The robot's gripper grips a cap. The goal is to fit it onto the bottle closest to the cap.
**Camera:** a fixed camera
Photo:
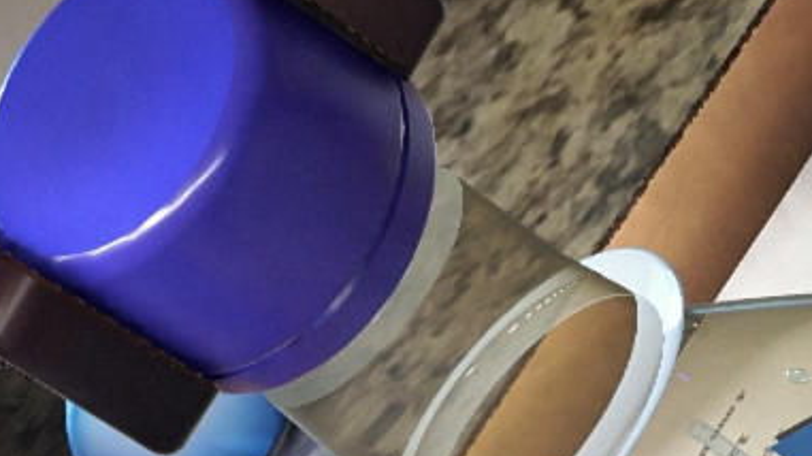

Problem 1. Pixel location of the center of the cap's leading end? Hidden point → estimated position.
[293, 223]
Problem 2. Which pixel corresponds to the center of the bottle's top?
[360, 285]
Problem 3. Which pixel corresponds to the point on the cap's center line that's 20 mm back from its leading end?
[123, 115]
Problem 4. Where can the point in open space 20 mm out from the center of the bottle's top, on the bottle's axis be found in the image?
[172, 135]
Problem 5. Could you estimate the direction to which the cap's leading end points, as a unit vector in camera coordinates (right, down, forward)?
[0.60, 0.40, 0.69]
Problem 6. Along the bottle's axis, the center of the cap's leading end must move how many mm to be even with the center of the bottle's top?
7.7 mm
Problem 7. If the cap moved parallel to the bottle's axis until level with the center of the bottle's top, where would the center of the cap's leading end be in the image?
[364, 280]
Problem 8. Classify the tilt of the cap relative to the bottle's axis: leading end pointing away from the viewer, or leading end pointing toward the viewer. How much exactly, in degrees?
Away, 19°
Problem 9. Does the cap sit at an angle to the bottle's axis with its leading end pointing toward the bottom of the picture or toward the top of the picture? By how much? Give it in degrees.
Up, 5°
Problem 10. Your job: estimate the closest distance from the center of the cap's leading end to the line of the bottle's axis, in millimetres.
0.5 mm
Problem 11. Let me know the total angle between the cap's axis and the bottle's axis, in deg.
20°
